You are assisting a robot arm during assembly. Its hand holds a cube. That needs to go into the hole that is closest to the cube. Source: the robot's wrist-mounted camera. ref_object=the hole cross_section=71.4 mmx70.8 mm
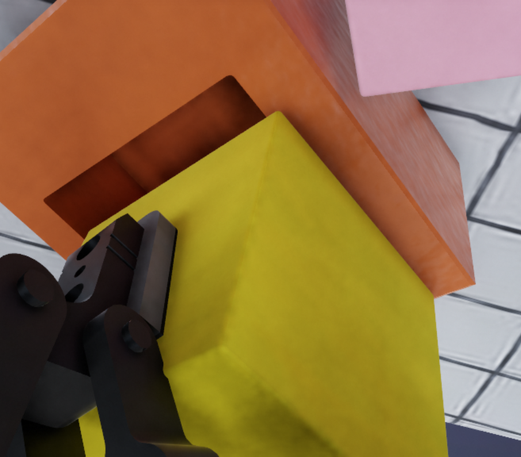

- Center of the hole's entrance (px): (214, 236)
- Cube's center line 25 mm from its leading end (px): (243, 328)
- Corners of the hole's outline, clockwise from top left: (41, 200), (231, 72), (392, 274), (202, 348)
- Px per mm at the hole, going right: 3.6
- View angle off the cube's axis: 44 deg
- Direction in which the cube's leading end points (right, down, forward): [0.17, -0.64, 0.75]

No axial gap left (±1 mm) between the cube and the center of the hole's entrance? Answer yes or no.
Yes
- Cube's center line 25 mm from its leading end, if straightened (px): (242, 328)
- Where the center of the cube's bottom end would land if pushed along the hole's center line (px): (258, 259)

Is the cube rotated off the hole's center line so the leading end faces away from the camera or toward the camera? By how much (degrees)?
0 deg

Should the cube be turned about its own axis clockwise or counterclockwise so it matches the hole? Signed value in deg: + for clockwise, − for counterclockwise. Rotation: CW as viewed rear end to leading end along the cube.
1

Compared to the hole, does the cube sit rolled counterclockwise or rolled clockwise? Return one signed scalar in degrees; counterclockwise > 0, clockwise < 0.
1

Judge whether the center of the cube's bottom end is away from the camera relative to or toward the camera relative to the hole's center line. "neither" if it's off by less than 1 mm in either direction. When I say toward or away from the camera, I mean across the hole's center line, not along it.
Away

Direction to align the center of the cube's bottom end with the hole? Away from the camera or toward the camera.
Toward

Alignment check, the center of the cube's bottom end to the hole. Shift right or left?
Left
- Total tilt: 1 deg
